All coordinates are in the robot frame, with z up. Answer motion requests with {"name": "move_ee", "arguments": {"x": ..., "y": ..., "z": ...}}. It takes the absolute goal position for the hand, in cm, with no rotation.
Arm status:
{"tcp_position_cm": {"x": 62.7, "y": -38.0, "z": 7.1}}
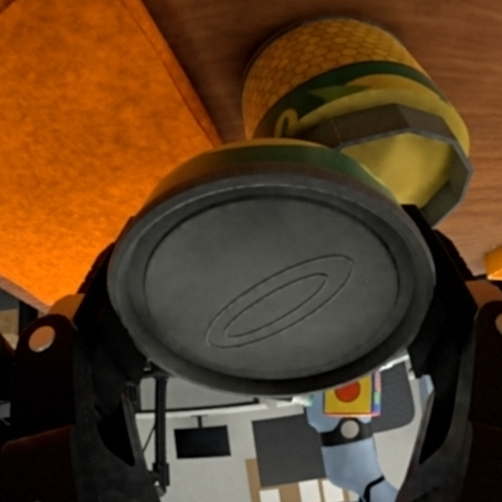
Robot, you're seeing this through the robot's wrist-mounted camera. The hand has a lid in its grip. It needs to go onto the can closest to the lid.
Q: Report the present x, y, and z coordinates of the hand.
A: {"x": 62.7, "y": -38.0, "z": 7.1}
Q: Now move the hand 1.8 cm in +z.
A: {"name": "move_ee", "arguments": {"x": 62.7, "y": -38.0, "z": 8.9}}
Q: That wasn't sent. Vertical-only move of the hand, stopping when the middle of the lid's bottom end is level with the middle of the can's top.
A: {"name": "move_ee", "arguments": {"x": 62.7, "y": -38.0, "z": 5.5}}
